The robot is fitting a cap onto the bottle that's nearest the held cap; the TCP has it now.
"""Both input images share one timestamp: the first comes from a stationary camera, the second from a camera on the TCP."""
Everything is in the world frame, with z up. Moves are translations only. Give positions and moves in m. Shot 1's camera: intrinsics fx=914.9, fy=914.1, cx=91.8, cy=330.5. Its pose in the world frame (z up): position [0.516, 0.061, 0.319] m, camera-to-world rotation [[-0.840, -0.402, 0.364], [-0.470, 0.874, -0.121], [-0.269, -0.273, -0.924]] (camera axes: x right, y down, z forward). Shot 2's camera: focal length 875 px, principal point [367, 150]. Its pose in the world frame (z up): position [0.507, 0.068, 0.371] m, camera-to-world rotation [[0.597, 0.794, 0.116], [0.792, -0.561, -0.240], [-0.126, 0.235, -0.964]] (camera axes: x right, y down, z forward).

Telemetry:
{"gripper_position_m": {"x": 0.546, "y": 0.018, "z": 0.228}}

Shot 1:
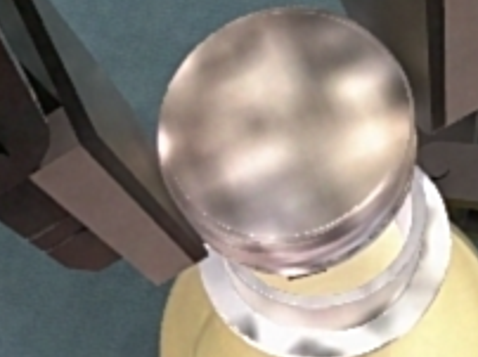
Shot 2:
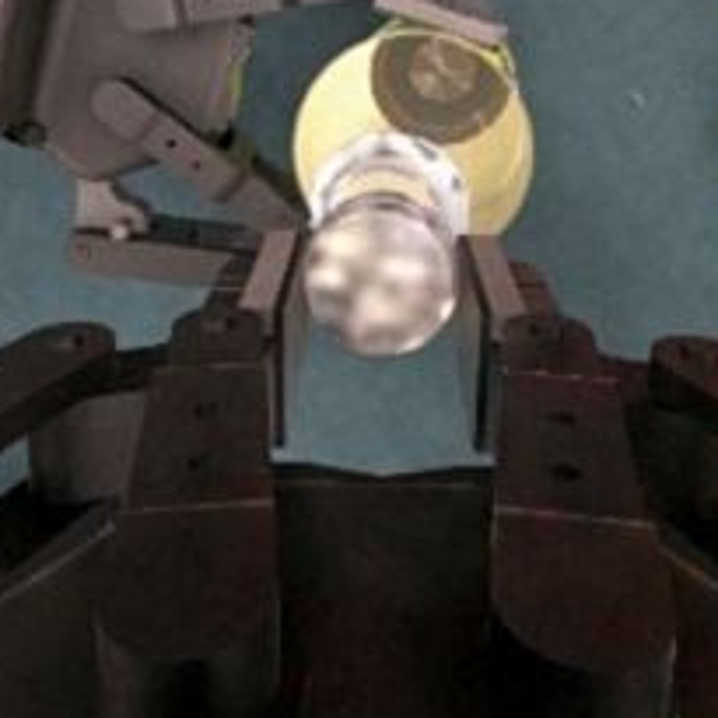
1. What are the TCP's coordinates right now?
{"x": 0.546, "y": 0.018, "z": 0.228}
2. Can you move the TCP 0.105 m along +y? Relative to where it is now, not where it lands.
{"x": 0.000, "y": 0.105, "z": 0.000}
